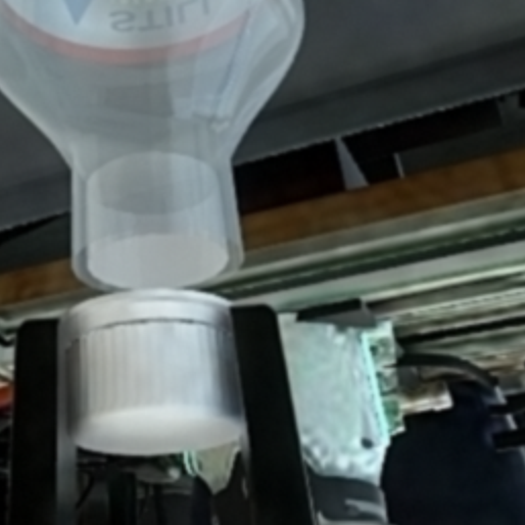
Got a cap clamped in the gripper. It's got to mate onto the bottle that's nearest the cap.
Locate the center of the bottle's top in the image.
(157, 263)

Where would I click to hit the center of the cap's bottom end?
(149, 318)

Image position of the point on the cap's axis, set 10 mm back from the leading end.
(154, 388)

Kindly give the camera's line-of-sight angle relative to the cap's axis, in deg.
72°

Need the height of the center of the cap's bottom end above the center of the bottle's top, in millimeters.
8.4 mm

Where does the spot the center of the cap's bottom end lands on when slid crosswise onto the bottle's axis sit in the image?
(161, 317)

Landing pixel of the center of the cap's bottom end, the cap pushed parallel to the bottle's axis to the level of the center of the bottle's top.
(146, 264)

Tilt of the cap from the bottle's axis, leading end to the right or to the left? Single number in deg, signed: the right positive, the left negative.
0

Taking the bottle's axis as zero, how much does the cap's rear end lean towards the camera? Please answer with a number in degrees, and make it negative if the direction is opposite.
-1
